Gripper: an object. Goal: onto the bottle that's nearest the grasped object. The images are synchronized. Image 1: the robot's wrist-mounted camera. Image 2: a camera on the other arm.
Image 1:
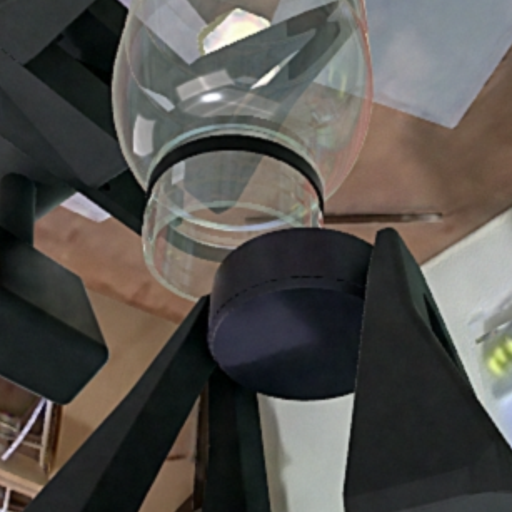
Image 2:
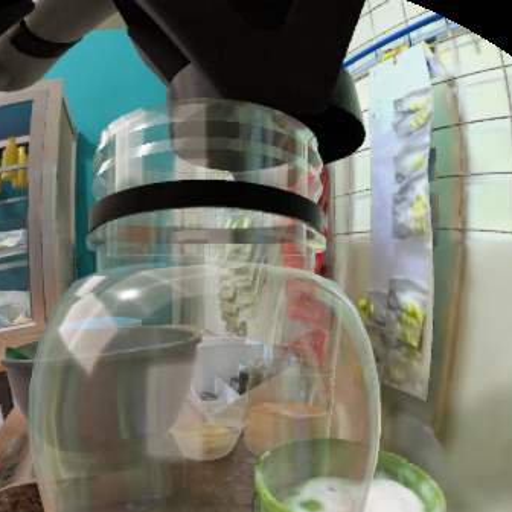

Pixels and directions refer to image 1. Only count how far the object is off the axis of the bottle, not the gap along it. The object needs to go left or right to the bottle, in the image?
Left
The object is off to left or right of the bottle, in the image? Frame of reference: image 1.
Right
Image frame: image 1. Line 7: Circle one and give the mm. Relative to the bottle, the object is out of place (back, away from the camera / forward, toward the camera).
Back, away from the camera, 3.0 mm
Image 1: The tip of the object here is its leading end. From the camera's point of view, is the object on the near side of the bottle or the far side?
The far side.
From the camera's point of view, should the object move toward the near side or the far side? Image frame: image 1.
Toward the near side.
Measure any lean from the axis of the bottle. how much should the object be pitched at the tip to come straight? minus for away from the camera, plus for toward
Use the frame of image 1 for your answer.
+7°
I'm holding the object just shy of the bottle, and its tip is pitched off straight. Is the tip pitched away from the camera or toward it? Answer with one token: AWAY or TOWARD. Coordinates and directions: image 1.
AWAY
